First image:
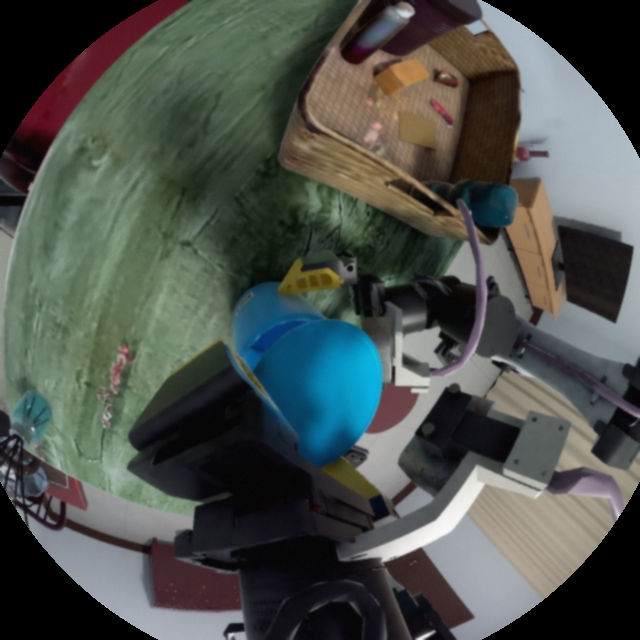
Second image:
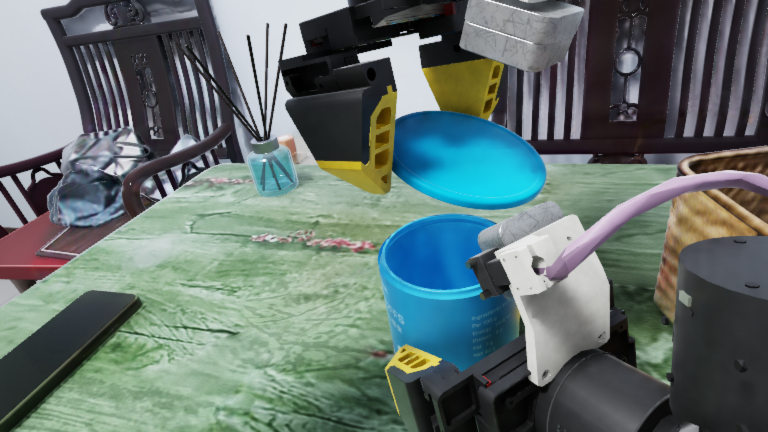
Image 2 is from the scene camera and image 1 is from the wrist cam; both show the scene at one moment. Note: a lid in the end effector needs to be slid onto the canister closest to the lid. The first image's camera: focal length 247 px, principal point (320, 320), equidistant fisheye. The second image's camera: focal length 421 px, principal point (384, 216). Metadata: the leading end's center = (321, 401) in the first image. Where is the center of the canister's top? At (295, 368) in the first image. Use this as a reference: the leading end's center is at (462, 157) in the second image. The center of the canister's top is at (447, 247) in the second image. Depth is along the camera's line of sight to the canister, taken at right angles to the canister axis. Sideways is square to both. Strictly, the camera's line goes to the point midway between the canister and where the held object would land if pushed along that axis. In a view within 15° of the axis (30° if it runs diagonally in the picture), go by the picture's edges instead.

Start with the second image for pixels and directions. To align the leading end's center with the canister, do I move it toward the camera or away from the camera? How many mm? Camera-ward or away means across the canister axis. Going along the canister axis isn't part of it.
Toward, 6.7 mm
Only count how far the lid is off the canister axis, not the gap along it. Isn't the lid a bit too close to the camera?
No
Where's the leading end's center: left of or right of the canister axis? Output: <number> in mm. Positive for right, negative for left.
13.3
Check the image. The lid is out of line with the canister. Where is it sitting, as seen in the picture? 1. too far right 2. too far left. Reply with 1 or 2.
1
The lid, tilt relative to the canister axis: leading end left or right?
Left
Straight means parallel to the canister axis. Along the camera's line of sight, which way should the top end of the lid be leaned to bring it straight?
Away from the camera
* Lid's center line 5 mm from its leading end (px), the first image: (326, 404)
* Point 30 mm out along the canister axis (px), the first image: (306, 389)
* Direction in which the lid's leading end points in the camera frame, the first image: [-0.57, -0.12, 0.81]
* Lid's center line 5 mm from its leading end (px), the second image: (464, 150)
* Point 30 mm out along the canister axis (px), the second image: (444, 209)
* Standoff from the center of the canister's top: 62.3 mm
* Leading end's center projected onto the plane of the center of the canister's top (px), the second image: (466, 240)
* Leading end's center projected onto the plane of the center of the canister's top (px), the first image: (294, 352)
